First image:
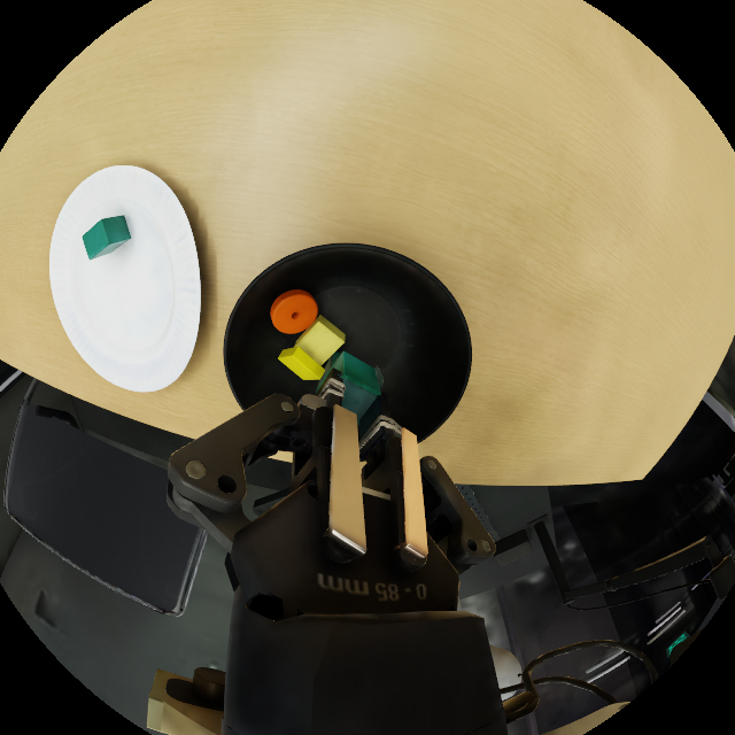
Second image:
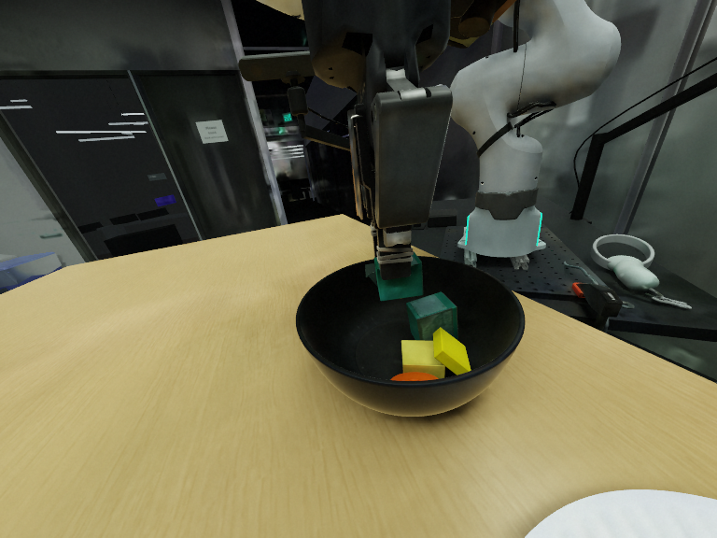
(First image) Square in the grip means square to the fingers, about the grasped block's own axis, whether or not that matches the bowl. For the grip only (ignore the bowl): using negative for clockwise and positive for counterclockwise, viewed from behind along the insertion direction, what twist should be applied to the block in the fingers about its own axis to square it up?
3°
